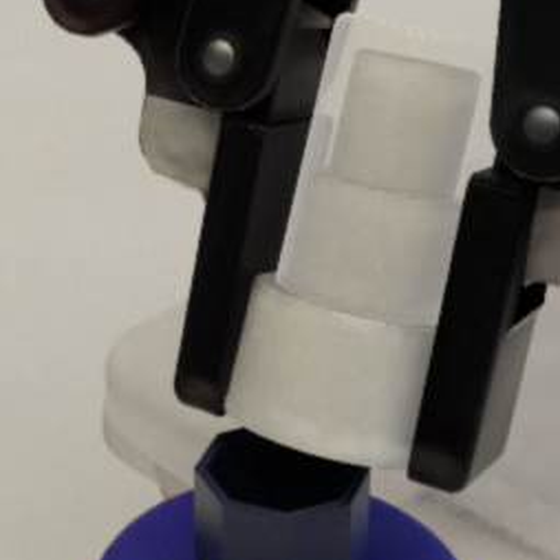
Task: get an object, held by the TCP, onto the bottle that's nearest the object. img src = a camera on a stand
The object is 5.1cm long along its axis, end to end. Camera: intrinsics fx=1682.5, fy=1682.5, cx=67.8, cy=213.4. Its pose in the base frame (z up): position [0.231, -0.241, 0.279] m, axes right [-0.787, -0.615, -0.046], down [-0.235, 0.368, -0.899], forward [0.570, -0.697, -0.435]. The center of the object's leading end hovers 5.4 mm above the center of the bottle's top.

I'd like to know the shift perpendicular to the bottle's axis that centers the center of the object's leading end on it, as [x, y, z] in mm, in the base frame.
[5.3, 3.4, 0.0]

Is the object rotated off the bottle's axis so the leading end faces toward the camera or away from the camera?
toward

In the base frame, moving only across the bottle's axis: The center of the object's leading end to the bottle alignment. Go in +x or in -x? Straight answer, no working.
+x

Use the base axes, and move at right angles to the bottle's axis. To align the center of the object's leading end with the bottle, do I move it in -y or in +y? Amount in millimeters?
+y, 3.4 mm

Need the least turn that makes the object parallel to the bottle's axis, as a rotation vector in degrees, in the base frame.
[-22, 1, 0]

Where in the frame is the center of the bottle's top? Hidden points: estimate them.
(281, 467)

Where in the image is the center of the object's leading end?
(332, 431)

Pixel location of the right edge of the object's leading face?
(443, 457)

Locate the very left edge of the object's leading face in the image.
(223, 406)

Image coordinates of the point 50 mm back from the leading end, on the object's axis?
(424, 37)

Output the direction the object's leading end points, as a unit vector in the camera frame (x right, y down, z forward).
[-0.20, 0.97, 0.15]

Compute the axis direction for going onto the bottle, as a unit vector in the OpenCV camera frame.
[0.05, 0.90, 0.43]

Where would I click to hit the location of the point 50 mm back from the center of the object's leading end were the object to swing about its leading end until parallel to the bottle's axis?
(342, 55)

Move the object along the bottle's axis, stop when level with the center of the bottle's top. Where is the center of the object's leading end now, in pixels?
(331, 467)
